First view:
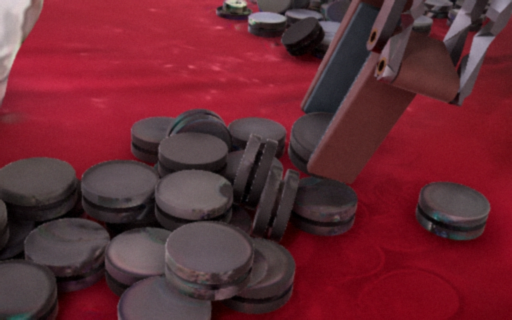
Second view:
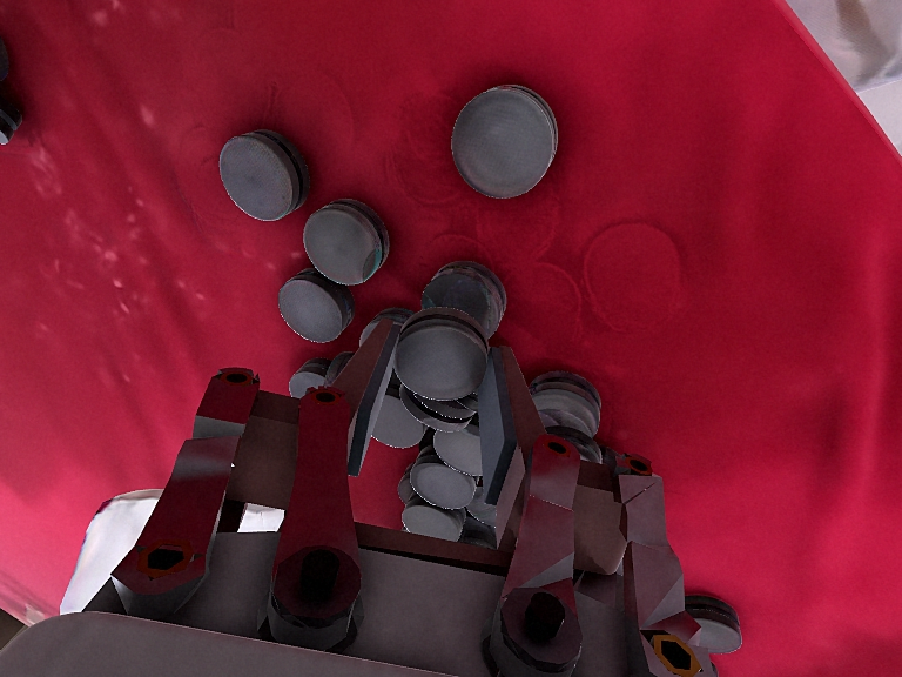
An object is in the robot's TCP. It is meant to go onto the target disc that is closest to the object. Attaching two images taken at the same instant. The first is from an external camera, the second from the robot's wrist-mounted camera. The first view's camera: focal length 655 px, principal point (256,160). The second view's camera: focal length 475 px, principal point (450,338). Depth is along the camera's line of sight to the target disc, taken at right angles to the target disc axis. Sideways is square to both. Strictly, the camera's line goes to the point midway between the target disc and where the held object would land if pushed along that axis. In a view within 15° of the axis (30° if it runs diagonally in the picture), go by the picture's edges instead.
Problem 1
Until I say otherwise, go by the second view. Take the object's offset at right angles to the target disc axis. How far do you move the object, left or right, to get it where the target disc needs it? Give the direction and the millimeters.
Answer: 1.1 mm left
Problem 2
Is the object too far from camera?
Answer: Yes
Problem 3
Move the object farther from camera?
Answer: No
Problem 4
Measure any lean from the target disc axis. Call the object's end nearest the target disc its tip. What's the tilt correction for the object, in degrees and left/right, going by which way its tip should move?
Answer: 12° right
